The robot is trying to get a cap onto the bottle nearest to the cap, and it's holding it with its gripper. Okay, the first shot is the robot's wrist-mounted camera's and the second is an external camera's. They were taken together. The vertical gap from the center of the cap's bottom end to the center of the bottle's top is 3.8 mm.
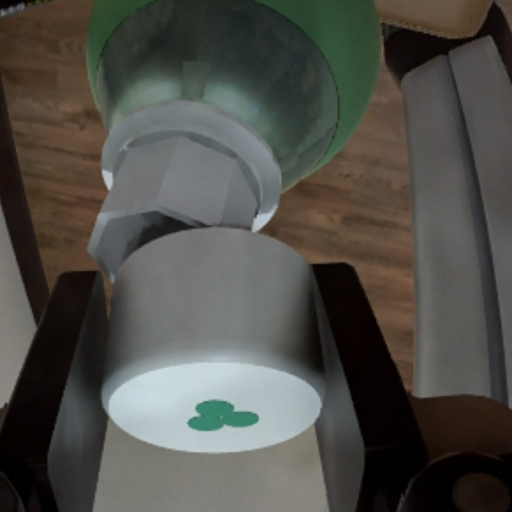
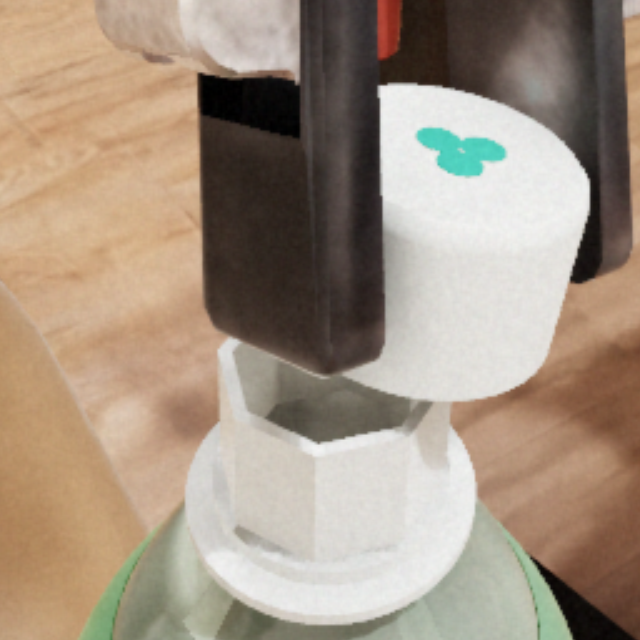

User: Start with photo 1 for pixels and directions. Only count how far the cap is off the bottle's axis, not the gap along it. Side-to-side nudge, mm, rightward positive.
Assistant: -9.1 mm
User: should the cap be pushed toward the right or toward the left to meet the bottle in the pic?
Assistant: toward the left
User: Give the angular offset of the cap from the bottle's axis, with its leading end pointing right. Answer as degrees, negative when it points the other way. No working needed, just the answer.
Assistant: -12.1
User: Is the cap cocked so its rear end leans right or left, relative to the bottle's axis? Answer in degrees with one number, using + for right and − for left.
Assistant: 12.1
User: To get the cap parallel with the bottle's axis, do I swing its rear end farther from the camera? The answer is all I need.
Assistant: Yes
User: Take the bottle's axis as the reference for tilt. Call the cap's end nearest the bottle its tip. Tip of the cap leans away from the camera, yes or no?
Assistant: Yes
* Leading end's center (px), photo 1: (214, 297)
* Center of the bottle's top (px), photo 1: (162, 262)
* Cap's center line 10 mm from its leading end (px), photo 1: (215, 355)
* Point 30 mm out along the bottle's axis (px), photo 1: (99, 441)
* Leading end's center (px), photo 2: (413, 304)
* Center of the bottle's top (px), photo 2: (336, 360)
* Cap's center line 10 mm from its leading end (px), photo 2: (432, 224)
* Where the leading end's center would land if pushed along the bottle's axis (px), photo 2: (411, 331)
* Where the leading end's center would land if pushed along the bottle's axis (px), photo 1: (219, 277)
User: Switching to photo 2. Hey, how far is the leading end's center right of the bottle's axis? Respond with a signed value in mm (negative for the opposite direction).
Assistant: 7.9
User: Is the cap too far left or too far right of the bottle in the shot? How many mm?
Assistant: Right, 7.9 mm
